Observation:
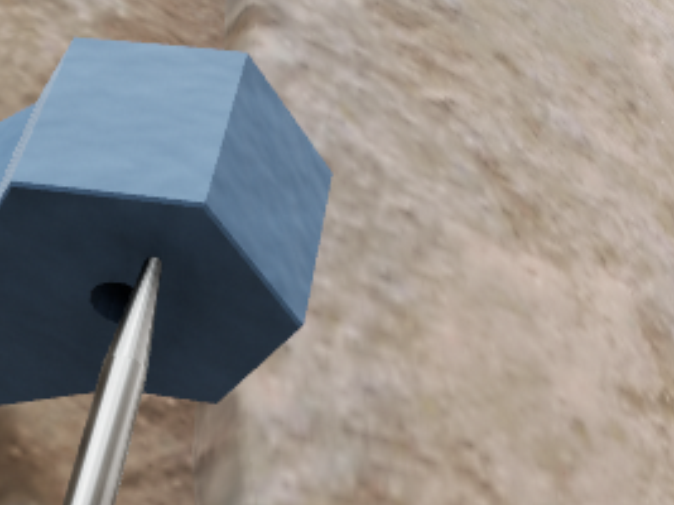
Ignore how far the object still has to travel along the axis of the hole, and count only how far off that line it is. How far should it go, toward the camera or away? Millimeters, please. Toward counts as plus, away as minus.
-13.9 mm

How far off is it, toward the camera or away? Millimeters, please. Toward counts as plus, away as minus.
+13.9 mm

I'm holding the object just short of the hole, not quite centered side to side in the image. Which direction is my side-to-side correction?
Leftward.

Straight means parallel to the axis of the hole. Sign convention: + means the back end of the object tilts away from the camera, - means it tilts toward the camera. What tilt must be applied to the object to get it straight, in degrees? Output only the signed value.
+6

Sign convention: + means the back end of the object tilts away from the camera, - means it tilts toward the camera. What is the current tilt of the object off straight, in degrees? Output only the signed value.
-6

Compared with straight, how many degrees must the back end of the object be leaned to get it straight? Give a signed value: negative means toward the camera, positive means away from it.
+6°
